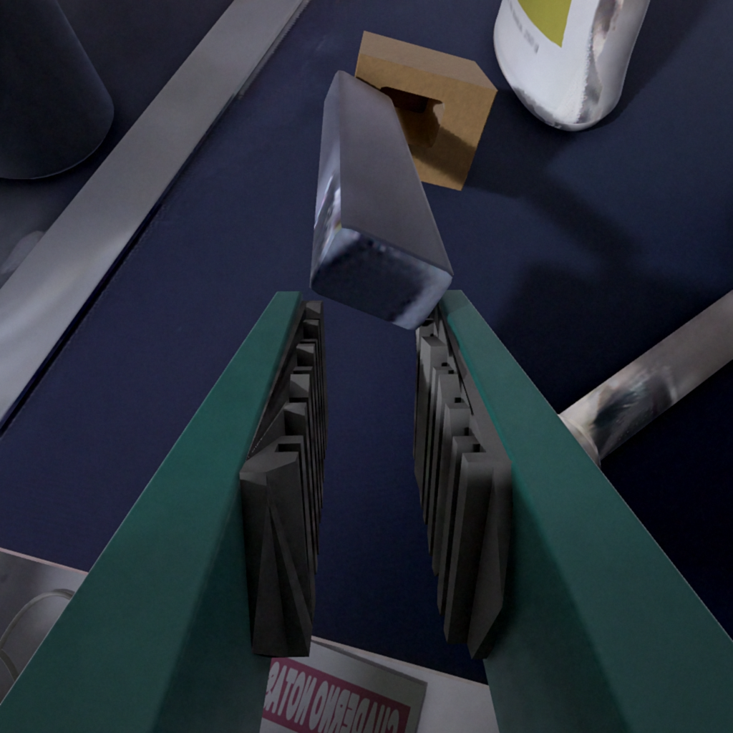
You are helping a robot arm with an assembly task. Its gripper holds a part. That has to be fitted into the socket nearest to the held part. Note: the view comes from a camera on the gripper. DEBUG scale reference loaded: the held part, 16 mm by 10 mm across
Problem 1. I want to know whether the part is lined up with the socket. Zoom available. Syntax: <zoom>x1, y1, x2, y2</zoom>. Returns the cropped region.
<zoom>200, 0, 510, 310</zoom>
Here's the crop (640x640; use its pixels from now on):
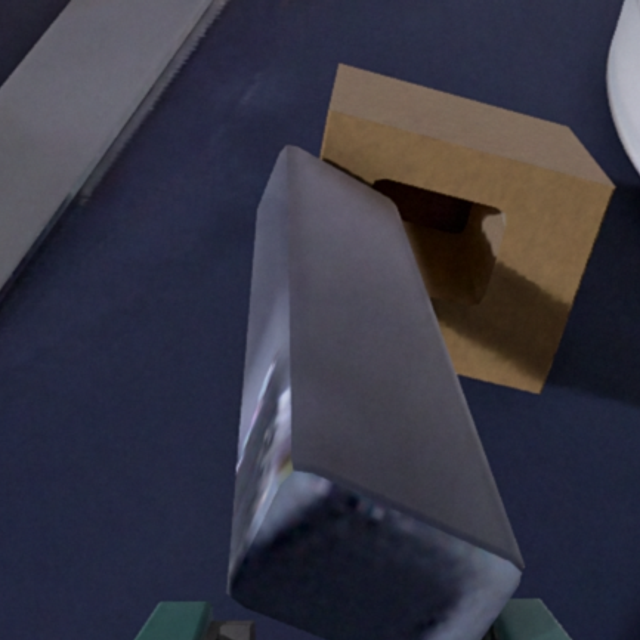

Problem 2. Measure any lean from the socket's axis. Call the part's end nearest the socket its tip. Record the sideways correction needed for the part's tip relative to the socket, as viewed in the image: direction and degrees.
Right, 4°

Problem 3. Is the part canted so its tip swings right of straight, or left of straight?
Left

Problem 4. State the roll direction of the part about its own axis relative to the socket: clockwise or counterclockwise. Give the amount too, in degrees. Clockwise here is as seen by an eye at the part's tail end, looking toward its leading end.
clockwise, 14°

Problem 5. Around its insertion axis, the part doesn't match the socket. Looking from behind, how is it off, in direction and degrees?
Clockwise by 14°

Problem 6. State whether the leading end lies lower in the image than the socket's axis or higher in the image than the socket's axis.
higher

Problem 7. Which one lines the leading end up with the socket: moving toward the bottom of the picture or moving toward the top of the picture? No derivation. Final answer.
down

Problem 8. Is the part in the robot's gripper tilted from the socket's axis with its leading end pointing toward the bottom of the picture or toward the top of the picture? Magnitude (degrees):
0°

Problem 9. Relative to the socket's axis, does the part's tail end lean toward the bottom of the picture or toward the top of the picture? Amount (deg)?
0°

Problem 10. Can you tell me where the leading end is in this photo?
(326, 211)

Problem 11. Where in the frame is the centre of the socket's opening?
(428, 244)

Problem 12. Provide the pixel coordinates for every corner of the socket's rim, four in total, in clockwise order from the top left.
(372, 174), (510, 211), (480, 309), (350, 276)

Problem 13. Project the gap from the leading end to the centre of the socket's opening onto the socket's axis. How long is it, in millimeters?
Hard to tell when looking along the axis: roughly 1 to 17 mm. A look from the side would help.

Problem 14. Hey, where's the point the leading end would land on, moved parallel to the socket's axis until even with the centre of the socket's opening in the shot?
(327, 204)

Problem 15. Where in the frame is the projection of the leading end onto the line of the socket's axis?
(429, 252)

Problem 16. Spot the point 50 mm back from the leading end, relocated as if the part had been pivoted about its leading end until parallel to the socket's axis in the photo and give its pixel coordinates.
(303, 347)
